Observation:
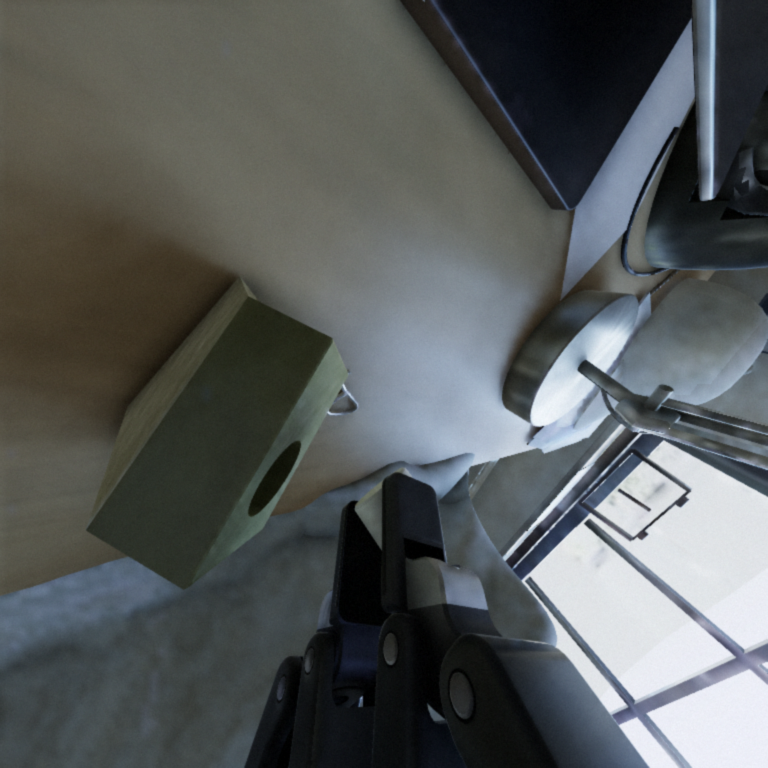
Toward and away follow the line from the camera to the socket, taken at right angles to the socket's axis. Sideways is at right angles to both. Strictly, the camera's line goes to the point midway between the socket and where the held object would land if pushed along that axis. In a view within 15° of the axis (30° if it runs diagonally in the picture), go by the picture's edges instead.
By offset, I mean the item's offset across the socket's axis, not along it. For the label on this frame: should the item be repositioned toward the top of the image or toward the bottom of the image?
Bottom
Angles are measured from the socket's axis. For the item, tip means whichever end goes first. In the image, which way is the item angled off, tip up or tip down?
Tip up
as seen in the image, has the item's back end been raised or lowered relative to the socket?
it's been lowered.
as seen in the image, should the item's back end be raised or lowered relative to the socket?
it should be raised.
